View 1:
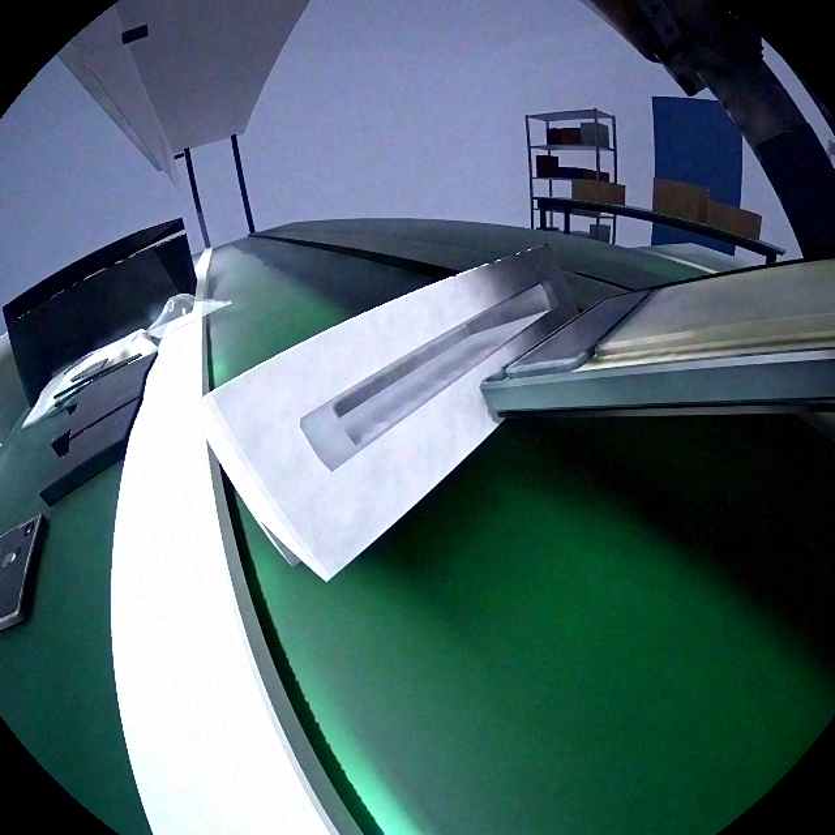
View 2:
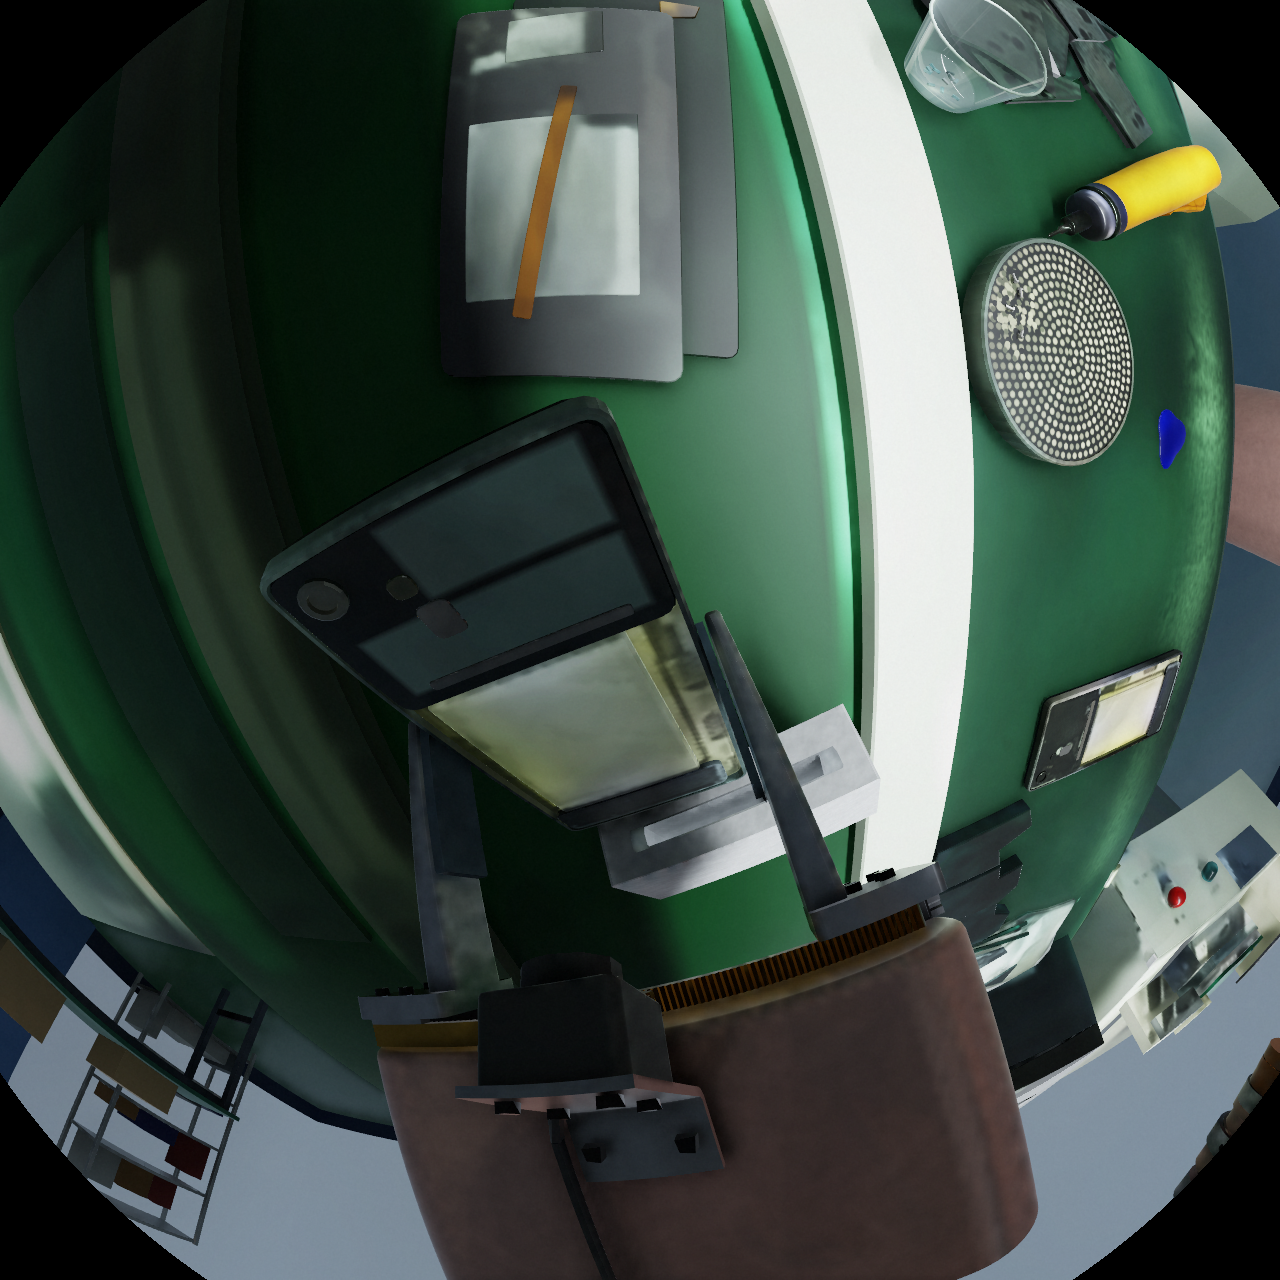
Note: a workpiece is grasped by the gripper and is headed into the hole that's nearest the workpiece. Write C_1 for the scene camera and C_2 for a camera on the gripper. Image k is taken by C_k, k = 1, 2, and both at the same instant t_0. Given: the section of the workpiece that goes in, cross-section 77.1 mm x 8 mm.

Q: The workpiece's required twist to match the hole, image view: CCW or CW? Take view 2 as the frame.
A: CCW
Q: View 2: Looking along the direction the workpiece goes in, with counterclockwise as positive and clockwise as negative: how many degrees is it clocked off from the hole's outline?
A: -2°
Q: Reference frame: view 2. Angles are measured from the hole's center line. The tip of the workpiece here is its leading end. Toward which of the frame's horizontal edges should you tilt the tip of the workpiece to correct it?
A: Toward the top edge
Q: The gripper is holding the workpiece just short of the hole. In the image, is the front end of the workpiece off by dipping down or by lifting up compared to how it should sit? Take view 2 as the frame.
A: down
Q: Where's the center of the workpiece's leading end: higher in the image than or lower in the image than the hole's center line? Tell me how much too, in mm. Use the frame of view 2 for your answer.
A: higher, 5 mm
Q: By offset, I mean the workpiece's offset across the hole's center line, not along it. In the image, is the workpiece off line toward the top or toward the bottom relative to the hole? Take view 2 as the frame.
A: Toward the top
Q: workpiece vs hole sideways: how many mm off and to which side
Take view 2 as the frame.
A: 31 mm, left
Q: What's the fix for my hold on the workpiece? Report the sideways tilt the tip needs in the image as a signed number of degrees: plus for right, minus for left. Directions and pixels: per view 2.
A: 5°
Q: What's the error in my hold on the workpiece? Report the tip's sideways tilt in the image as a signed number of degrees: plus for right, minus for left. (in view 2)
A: -5°
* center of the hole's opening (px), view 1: (477, 339)
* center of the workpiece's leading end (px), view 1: (559, 342)
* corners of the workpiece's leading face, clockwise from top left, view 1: (473, 384), (601, 298), (608, 319), (486, 416)
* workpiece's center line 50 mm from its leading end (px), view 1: (732, 313)
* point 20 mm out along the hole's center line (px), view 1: (551, 316)
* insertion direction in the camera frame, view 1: [-0.60, 0.07, 0.80]
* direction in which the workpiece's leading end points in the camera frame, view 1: [-0.54, 0.01, 0.84]
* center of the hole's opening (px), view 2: (733, 802)
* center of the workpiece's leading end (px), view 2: (656, 798)
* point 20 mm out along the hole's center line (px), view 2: (721, 789)
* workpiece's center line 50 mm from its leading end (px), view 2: (615, 752)
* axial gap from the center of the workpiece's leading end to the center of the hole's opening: 4 mm
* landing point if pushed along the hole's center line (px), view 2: (659, 800)
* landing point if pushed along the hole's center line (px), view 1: (549, 345)
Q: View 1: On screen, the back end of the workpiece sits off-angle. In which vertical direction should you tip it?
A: Up
